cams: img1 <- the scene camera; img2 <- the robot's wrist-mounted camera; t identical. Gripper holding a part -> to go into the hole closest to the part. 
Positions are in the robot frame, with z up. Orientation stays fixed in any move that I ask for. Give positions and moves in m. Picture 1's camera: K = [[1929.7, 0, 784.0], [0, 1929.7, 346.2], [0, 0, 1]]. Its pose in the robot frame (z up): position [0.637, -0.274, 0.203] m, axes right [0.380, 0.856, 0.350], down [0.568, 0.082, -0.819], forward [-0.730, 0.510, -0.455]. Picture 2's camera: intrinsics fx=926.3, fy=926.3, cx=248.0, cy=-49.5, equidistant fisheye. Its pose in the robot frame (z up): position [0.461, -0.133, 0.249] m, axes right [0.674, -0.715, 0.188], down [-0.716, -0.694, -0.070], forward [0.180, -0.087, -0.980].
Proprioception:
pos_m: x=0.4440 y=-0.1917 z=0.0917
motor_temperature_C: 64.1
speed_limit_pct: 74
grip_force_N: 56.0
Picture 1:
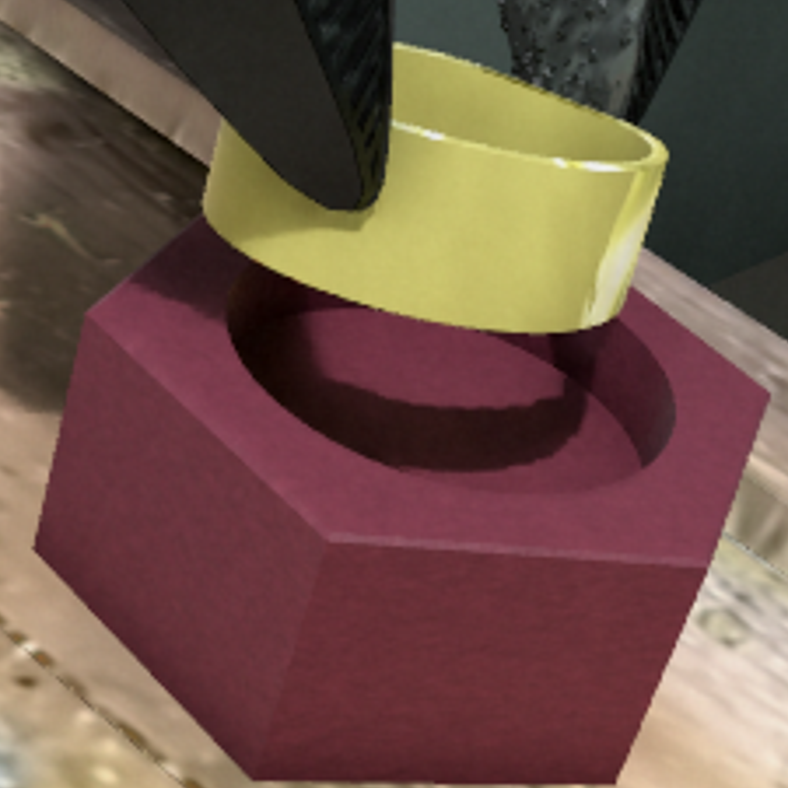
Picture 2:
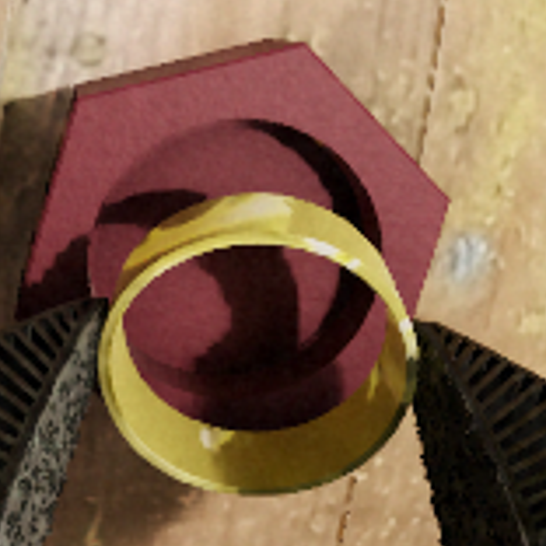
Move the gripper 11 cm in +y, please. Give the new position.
x=0.4440 y=-0.0817 z=0.0917

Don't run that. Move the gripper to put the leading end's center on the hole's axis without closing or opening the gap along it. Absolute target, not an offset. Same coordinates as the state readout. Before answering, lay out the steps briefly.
Now at x=0.4440 y=-0.1917 z=0.0917
Move by x=0.0057 y=0.0067 z=0.0000
x: 0.4440 + 0.0057 = 0.4497
y: -0.1917 + 0.0067 = -0.1850
z: 0.0917 + 0.0000 = 0.0917
=> x=0.4497 y=-0.1850 z=0.0917
